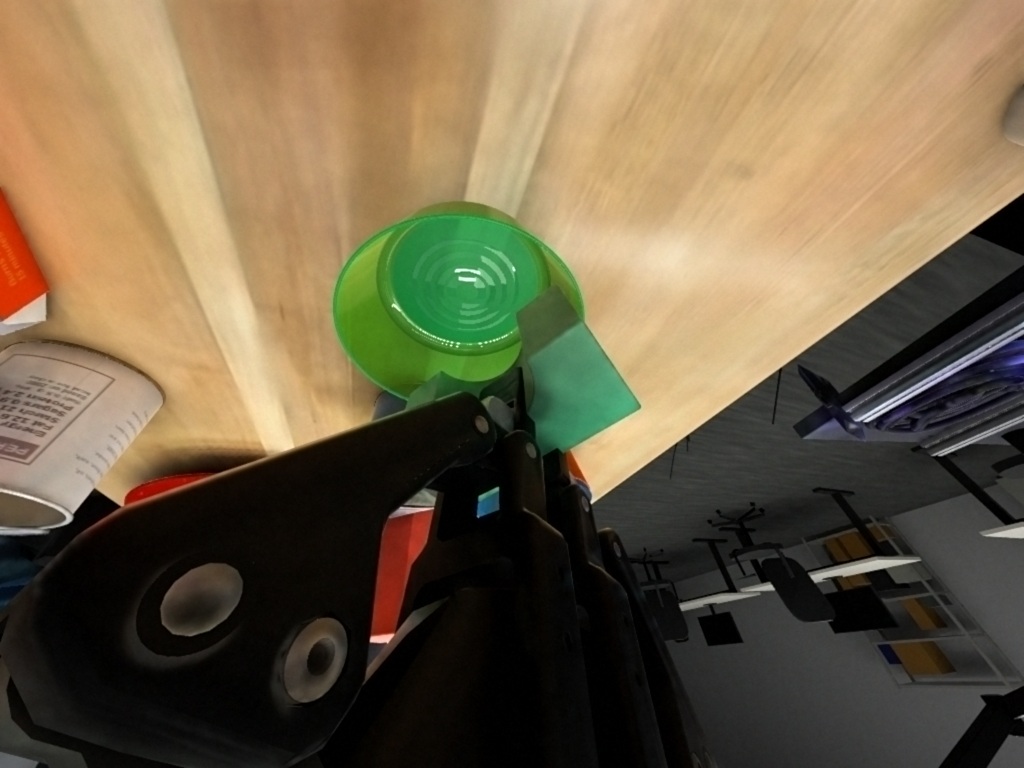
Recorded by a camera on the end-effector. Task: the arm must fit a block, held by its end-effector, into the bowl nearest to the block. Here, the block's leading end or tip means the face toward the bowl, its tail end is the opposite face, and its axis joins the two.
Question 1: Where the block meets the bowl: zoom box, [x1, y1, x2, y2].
[170, 20, 740, 590]
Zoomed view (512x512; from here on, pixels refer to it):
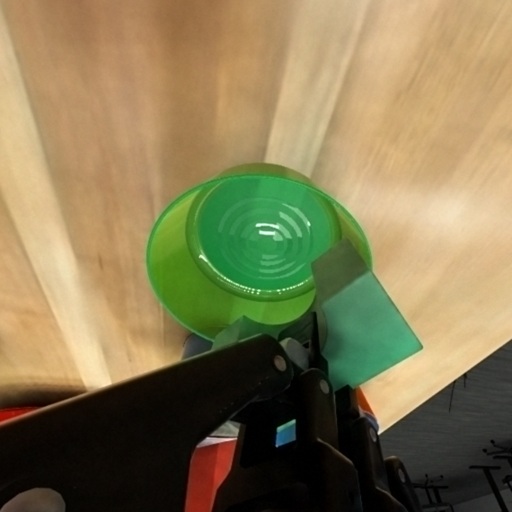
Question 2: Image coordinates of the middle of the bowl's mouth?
(265, 288)
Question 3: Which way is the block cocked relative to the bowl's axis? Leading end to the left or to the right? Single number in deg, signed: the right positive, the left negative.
1.1
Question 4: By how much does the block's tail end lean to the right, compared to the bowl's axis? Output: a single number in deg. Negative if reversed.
-1.1
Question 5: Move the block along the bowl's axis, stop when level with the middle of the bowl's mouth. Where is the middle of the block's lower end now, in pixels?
(298, 274)
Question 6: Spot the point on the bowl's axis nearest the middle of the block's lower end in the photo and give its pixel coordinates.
(264, 332)
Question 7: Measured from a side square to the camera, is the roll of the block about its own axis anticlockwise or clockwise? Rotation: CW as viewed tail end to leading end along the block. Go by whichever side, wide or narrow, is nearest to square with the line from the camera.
Anticlockwise
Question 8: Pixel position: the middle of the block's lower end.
(302, 318)
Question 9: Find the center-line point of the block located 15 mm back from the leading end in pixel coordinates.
(304, 336)
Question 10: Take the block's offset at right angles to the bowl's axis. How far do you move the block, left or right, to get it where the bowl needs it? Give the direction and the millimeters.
18.0 mm left
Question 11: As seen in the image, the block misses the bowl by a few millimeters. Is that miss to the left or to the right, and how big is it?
To the right, 18.0 mm
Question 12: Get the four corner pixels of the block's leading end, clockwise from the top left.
(215, 335), (346, 234), (391, 300), (269, 380)
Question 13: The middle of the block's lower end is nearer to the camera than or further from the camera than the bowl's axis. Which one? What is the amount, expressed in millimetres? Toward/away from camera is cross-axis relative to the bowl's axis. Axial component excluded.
9.5 mm nearer
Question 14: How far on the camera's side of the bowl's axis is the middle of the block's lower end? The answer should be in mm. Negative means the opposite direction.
9.5
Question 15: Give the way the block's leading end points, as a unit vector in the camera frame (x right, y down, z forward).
[-0.07, -0.54, 0.84]
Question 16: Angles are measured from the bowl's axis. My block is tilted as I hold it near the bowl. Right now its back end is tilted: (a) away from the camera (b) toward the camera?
b
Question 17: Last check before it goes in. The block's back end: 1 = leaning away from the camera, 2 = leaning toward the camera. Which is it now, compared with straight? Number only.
2
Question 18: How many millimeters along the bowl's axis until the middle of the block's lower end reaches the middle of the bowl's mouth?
31.9 mm
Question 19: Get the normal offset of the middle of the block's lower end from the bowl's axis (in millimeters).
20.3
